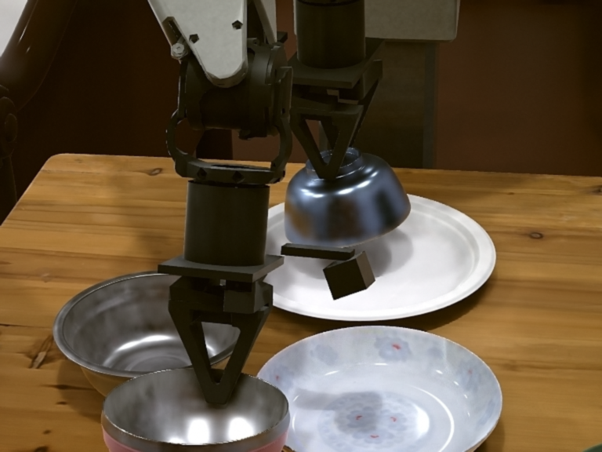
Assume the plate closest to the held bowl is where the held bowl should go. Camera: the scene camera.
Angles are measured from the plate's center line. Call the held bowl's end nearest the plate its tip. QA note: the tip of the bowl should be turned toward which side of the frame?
Left
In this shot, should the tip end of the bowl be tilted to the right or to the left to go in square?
It should be tilted to the left.
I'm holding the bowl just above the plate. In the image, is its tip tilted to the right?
Yes
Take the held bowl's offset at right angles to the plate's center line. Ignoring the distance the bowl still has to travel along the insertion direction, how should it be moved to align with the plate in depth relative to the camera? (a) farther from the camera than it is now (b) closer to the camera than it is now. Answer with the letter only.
b
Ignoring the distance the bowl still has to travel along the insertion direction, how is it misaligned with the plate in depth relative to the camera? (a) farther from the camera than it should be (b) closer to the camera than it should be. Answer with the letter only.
a
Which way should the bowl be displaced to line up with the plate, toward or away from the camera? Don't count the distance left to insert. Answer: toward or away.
toward
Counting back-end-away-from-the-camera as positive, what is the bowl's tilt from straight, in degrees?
3 degrees
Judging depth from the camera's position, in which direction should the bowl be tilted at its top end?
Toward the camera's position
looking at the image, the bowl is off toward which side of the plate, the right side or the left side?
the left side
